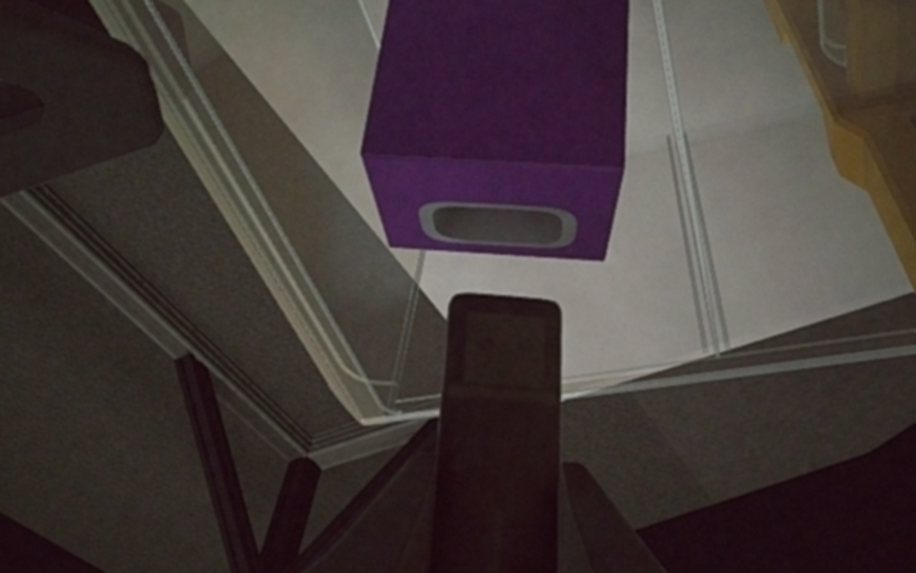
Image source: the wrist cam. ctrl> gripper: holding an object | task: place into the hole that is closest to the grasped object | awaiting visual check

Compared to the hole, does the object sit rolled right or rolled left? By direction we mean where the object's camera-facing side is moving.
Right
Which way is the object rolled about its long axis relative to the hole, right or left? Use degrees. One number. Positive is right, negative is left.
7
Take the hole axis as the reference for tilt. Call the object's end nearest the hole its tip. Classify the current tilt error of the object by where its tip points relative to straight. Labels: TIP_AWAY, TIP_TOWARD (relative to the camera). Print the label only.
TIP_AWAY
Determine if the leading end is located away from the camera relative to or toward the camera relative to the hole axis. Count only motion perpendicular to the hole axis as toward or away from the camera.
Away
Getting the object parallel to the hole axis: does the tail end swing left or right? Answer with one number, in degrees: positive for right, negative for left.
-2
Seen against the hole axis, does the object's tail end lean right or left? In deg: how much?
Right, 2°
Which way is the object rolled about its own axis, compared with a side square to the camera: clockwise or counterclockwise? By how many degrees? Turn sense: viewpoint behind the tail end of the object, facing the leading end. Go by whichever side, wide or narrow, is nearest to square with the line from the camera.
Clockwise, 6°
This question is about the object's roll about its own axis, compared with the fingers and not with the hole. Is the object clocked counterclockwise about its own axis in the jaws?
No
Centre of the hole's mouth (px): (497, 225)
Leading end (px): (504, 304)
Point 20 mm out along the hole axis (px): (485, 348)
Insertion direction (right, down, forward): [0.11, -0.90, 0.41]
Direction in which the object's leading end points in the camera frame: [0.07, -0.88, 0.47]
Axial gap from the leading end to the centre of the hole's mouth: 8 mm
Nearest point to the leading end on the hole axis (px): (492, 272)
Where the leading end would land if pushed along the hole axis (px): (508, 261)
